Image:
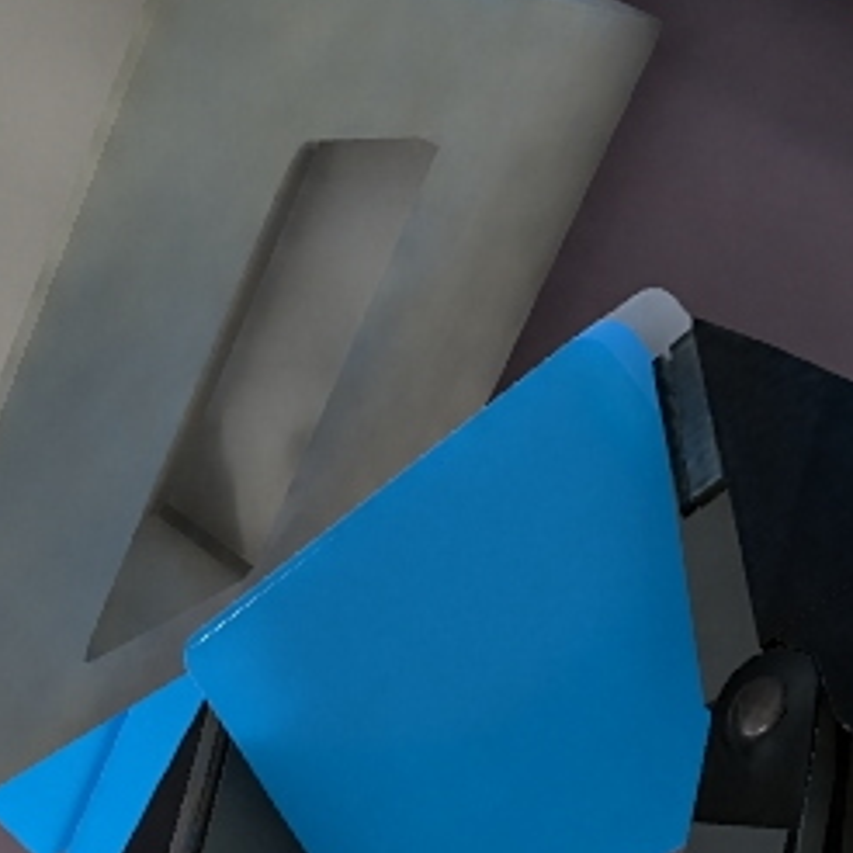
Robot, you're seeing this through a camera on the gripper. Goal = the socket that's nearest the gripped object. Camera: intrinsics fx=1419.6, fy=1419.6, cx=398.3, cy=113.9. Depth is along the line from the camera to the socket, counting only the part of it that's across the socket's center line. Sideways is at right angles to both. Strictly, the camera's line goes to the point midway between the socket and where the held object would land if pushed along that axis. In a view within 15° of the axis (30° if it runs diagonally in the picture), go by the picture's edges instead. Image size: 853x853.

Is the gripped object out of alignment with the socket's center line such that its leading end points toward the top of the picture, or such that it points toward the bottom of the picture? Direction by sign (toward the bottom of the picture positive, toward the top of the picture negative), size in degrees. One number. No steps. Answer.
-21
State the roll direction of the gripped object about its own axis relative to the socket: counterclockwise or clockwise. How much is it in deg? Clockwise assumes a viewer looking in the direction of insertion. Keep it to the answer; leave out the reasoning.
0°
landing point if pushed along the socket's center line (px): (296, 376)
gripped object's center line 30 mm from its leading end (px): (622, 737)
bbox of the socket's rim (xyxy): [76, 135, 444, 669]
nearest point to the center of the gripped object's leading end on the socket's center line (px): (398, 473)
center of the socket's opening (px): (270, 387)
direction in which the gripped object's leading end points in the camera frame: [-0.60, -0.78, 0.21]
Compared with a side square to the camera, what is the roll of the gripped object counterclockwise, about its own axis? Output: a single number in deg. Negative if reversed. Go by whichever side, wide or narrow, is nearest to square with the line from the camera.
27
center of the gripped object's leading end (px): (421, 459)
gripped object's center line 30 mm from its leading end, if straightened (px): (707, 647)
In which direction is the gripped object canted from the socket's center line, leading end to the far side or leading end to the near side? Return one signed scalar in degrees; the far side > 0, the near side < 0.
-15
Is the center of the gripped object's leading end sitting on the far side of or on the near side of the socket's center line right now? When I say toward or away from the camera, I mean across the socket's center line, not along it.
far side
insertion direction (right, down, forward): [-0.80, -0.44, 0.40]
